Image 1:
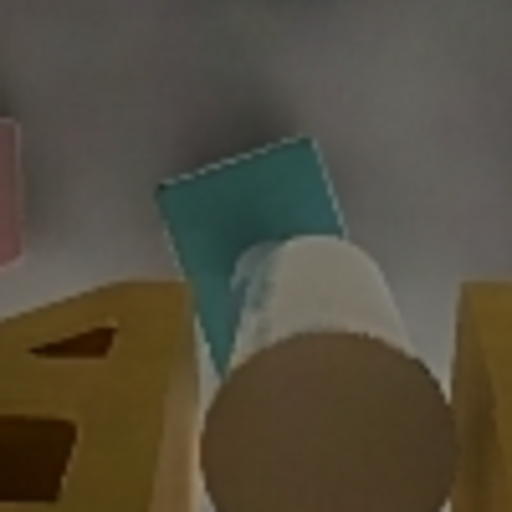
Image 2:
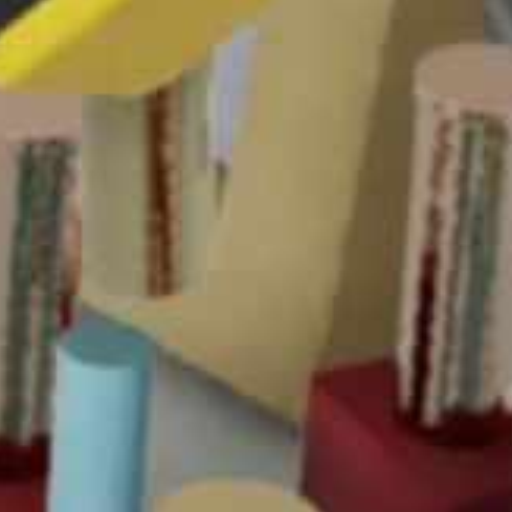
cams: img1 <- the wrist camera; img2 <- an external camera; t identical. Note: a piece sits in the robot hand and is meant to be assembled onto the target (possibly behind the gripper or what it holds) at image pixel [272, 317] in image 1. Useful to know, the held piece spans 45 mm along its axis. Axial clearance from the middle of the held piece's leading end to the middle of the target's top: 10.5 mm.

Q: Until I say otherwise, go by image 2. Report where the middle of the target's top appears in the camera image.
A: [106, 343]

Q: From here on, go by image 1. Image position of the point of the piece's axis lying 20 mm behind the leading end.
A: [321, 357]

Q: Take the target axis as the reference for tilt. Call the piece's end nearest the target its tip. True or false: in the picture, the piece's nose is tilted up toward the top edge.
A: True

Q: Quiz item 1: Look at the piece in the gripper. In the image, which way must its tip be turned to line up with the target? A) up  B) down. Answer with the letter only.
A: B

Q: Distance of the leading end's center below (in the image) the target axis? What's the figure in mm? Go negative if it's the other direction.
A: -2.3

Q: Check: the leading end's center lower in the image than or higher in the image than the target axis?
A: Higher

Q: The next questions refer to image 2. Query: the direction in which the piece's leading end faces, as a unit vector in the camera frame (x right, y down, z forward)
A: [0.01, 0.86, 0.51]

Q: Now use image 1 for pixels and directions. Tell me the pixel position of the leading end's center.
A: [317, 305]

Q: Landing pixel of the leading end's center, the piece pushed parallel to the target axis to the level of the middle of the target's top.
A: [313, 293]

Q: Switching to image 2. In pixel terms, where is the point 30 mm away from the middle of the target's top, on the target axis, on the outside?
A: [125, 68]

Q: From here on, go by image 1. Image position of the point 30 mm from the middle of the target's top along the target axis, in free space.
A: [274, 365]

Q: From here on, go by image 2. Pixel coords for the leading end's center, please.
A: [148, 265]

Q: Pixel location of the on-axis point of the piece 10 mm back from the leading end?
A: [146, 174]

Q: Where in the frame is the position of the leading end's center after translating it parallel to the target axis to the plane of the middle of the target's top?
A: [141, 360]

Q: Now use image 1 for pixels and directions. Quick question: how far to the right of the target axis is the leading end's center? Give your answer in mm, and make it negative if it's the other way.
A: 3.9
